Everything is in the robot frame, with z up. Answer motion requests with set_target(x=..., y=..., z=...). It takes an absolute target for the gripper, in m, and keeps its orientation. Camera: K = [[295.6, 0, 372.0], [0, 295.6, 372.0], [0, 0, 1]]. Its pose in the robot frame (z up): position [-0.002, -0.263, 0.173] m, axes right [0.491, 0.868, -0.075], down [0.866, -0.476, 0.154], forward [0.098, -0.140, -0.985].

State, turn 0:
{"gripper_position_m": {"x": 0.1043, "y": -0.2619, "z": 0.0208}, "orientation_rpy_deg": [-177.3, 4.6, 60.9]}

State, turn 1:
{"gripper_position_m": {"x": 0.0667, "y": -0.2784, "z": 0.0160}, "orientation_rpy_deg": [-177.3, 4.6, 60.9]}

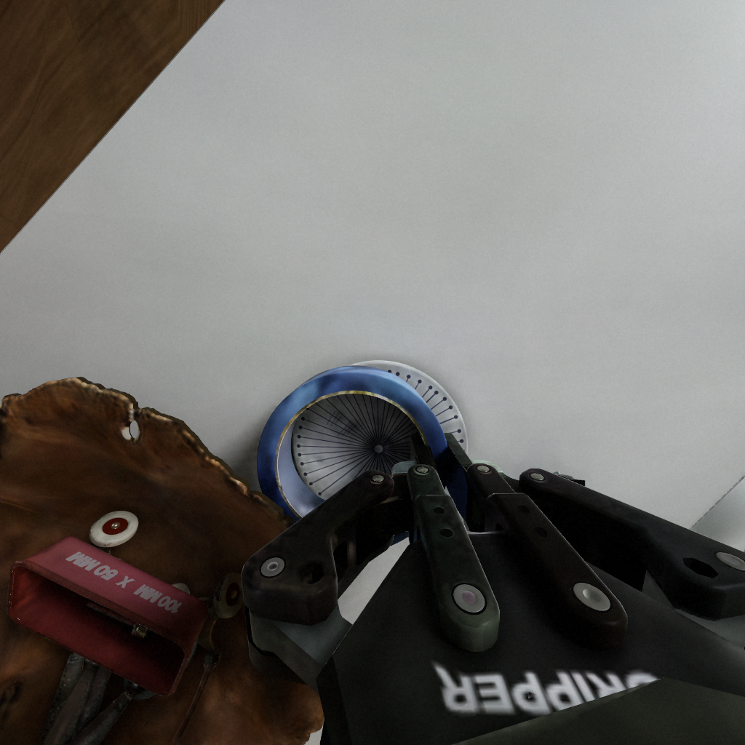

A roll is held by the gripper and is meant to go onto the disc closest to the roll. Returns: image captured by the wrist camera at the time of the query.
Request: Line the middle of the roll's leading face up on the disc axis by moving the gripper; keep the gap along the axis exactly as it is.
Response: set_target(x=0.0752, y=-0.2685, z=0.0160)
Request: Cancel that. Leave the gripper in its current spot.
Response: set_target(x=0.0667, y=-0.2784, z=0.0160)
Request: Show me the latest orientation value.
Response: [-177.3, 4.6, 60.9]
